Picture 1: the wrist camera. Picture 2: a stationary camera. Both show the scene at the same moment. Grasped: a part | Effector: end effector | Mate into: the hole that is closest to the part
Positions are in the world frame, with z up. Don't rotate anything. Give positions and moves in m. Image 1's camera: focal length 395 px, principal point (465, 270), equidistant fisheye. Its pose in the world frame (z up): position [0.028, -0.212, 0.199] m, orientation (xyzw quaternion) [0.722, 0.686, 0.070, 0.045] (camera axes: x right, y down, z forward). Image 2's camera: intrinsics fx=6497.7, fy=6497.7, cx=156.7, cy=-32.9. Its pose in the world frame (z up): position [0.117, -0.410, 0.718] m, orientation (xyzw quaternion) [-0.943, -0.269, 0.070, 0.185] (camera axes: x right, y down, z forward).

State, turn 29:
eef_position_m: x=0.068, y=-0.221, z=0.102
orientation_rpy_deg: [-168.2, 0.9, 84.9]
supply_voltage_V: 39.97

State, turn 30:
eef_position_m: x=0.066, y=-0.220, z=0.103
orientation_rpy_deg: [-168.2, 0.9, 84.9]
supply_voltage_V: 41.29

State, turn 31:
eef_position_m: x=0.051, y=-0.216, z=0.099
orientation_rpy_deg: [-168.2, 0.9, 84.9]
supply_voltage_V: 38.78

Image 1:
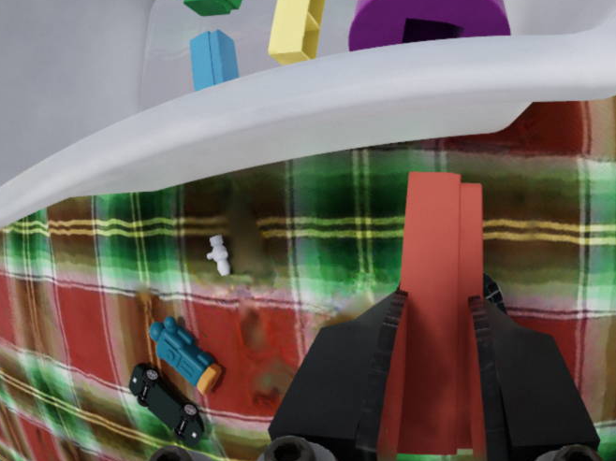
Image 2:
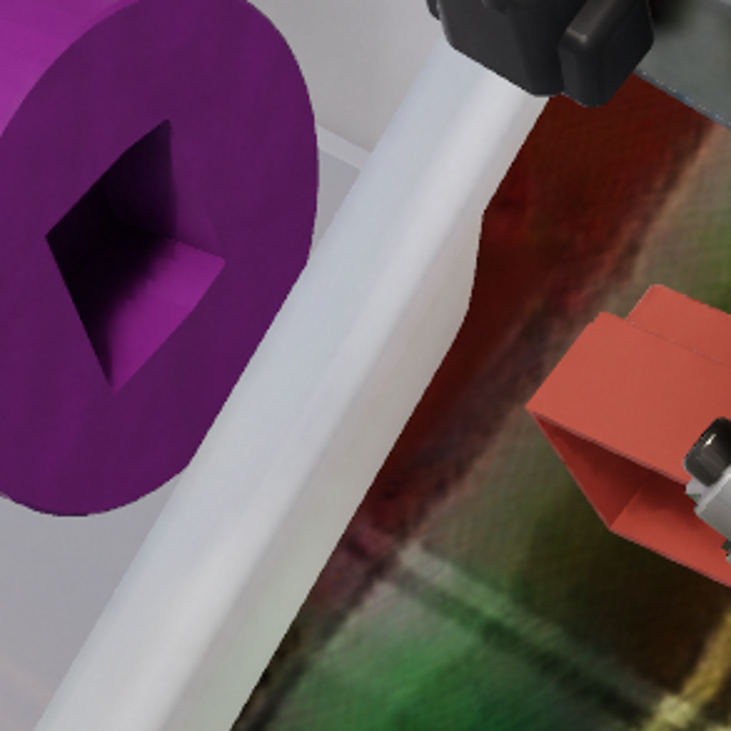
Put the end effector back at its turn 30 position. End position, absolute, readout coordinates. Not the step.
x=0.066, y=-0.220, z=0.103
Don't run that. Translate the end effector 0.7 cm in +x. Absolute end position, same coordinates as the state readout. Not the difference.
x=0.058, y=-0.216, z=0.099
